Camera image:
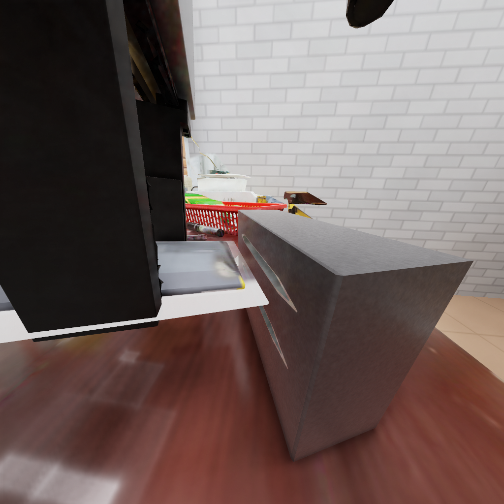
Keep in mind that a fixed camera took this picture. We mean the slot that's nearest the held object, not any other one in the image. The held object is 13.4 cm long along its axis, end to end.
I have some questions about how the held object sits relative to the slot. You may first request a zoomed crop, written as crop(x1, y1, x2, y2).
crop(130, 150, 330, 350)
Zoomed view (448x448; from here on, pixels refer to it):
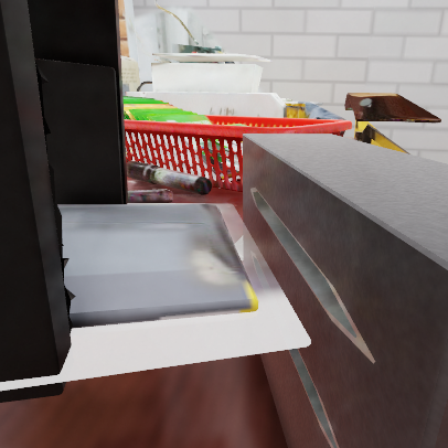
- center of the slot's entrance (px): (282, 234)
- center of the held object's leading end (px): (259, 245)
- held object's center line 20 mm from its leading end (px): (183, 250)
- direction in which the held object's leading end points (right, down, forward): [0.96, -0.04, 0.29]
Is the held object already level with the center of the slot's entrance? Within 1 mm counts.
no
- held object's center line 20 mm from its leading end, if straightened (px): (183, 251)
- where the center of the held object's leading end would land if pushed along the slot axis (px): (278, 244)
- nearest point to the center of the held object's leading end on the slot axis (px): (262, 235)
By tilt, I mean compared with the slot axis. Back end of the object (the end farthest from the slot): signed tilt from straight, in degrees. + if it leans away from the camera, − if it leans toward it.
-3°
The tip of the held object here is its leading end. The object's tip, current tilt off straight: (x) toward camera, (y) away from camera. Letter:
y
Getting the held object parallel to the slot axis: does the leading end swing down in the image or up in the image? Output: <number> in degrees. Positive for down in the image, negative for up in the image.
-1
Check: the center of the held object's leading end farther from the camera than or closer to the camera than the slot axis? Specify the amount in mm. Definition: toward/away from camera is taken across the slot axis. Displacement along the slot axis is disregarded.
5.3 mm farther
